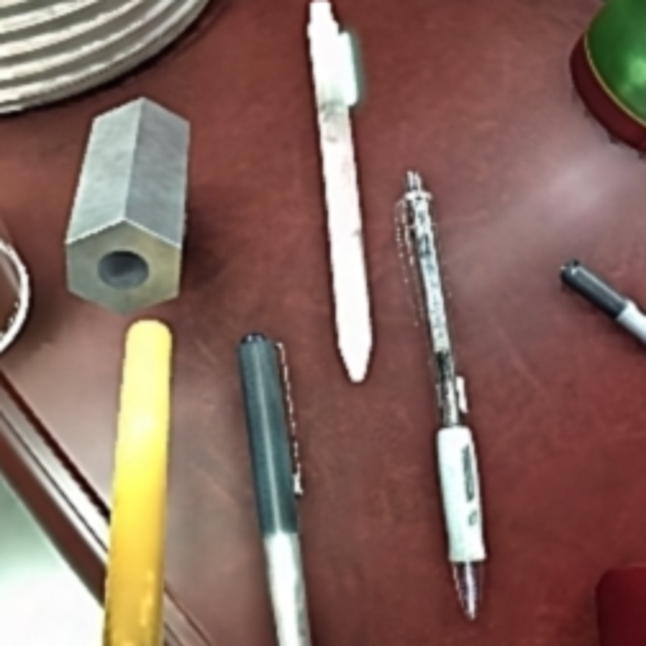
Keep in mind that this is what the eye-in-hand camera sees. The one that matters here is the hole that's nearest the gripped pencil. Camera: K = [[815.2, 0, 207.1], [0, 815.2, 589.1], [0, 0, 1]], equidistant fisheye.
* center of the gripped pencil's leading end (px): (149, 337)
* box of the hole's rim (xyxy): [97, 250, 149, 289]
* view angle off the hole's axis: 40.7°
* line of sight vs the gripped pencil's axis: 36.6°
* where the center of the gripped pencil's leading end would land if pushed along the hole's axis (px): (150, 320)
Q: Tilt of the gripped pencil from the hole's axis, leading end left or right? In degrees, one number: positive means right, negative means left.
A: -0.5
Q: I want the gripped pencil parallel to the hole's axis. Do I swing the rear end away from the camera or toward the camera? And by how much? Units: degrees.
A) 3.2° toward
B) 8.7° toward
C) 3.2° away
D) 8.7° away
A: D
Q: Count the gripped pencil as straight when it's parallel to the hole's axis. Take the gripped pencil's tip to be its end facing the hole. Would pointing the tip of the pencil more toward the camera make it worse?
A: No
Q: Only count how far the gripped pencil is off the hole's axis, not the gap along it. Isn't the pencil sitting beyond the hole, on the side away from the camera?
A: Yes
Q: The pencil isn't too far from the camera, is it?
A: Yes, it is.
